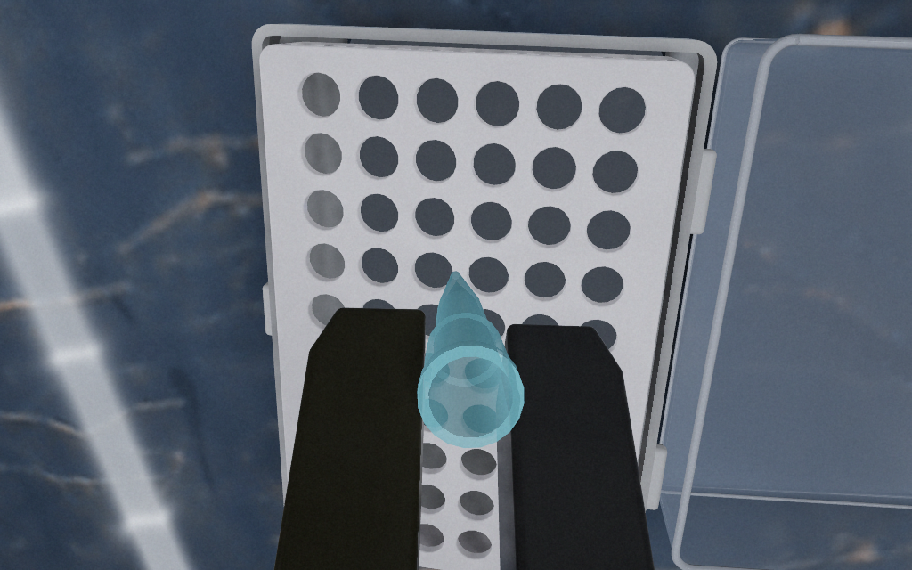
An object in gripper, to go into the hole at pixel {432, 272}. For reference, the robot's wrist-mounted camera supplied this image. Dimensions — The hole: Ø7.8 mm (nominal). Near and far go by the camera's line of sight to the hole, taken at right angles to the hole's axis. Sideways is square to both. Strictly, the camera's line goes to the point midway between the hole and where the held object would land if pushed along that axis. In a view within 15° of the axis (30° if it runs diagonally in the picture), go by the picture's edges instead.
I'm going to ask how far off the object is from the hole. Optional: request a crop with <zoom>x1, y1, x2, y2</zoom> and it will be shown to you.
<zoom>350, 230, 510, 390</zoom>
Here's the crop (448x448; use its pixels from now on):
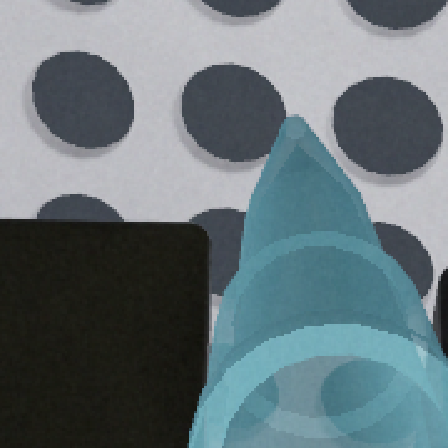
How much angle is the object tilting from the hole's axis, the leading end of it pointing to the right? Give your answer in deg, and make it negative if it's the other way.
-4
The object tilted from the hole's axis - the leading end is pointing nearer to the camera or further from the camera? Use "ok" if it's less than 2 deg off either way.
further
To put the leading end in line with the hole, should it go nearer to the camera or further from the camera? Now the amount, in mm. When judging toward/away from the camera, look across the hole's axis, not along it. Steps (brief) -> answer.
Leading end at (294, 126), hole at (230, 118)
Gap along the axis ≈ 2.8 mm
Pushed straight in, it lands at (301, 112)
Its miss has a component of 38.7 px nearer to the camera
Scale that way ≈ 13.69 px/mm
Offset = 38.7 / 13.69 = 2.8 mm
Final answer: 2.8 mm further
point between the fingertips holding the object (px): (322, 317)
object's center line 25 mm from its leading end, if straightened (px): (220, 283)
